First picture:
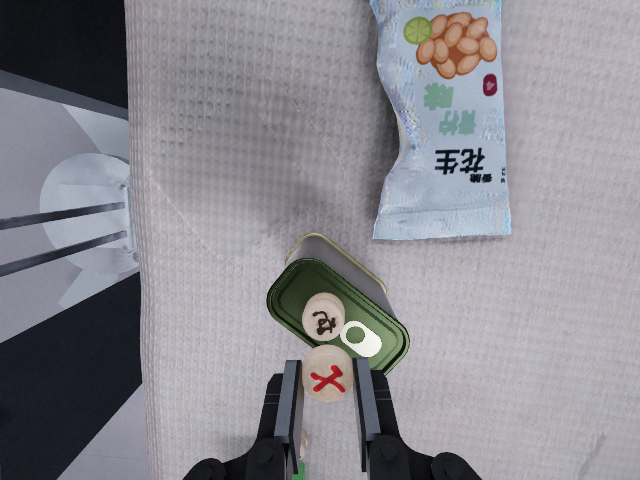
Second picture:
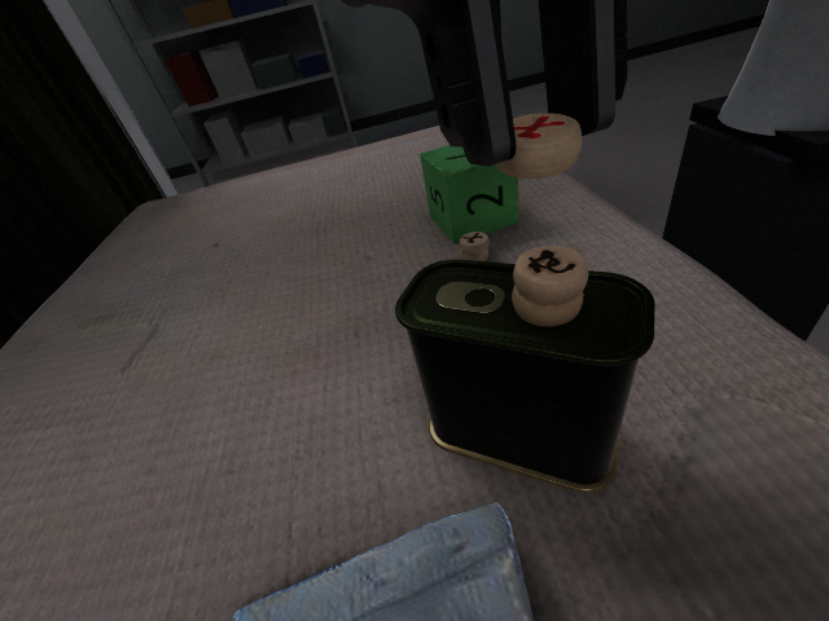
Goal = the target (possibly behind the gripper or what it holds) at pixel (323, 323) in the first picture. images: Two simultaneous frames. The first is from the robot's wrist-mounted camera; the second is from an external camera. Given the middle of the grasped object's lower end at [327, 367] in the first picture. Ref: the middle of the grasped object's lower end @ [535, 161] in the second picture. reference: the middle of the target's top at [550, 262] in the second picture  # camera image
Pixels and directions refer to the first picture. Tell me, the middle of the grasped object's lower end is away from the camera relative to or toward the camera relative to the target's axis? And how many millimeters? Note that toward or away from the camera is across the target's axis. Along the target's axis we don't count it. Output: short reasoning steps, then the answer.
The first picture: leading end at [327, 367], target at [323, 323]
The second picture: leading end at [535, 161], target at [550, 262]
Let g be the gap along the axis, d the offset away from the first picture's camera, and s the offset to the right in the first picture
s ≈ 3.0 mm
In the first picture it looks 20.0 mm out along the axis: 0.44 g + 0.9 d - 0.02 s = 20.0
In the second picture it looks 30.0 mm out along the axis: 0.83 g + 0.5 d - 0.27 s = 30.0
Solving: g = 33.6 mm, d = 5.9 mm
Answer: Away, 5.9 mm

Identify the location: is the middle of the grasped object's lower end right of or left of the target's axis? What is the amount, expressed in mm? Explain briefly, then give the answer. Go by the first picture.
Leading end at [327, 367], target at [323, 323]
Gap along the axis ≈ 33.9 mm
Pushed straight on, it lands at [328, 332]
Its miss has a component of 5.2 px right
Scale that way ≈ 1.75 px/mm
Offset = 5.2 / 1.75 = 3.0 mm
Answer: Right, 3.0 mm

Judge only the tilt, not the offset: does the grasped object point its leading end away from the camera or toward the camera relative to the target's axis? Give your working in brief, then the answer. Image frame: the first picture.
If it were straight, the grasped object would be seen about 33° from end-on
It's seen about 29° from end-on
Its back end leans 33 - 29 = 4° toward the camera, so its leading end points away from the camera
Answer: Away
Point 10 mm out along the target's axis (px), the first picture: [322, 331]
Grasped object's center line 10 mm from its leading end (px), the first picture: [327, 378]
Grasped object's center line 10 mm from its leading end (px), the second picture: [536, 127]
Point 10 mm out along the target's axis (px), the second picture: [551, 236]
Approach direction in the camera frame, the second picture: [0.19, 0.75, 0.63]
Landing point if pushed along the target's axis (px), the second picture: [534, 256]
